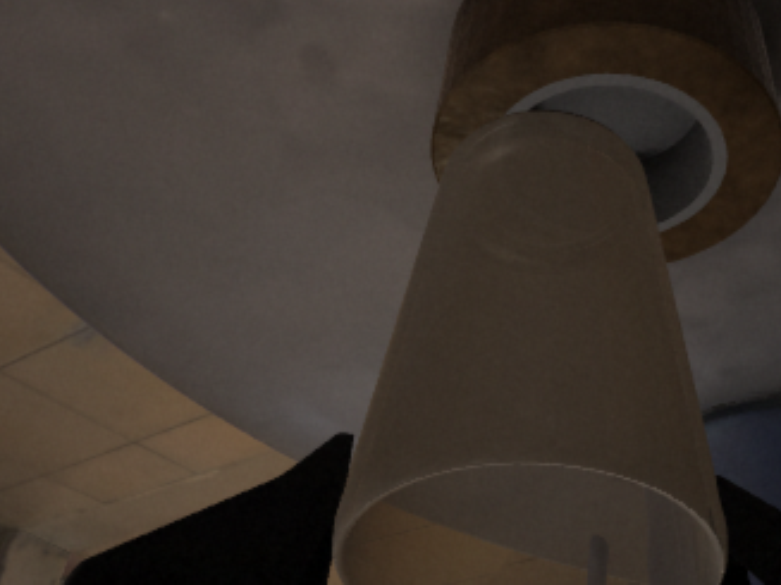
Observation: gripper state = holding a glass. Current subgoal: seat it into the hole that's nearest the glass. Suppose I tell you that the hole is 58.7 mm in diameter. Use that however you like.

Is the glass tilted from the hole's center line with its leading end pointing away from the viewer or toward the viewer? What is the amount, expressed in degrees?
Away, 7°
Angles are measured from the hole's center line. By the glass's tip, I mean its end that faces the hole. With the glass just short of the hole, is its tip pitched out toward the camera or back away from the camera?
Back away from the camera
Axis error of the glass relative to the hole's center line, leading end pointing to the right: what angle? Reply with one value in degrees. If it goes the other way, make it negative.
-1
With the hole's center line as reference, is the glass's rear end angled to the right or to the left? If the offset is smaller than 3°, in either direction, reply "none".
none
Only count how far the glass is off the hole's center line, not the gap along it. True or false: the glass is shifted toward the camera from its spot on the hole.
True
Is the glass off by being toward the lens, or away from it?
Toward the lens, 5.2 mm.
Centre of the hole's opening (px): (606, 165)
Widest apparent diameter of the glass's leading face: 198 px
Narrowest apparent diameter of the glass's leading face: 150 px
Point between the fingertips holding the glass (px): (528, 484)
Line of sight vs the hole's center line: 46°
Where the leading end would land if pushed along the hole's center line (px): (546, 150)
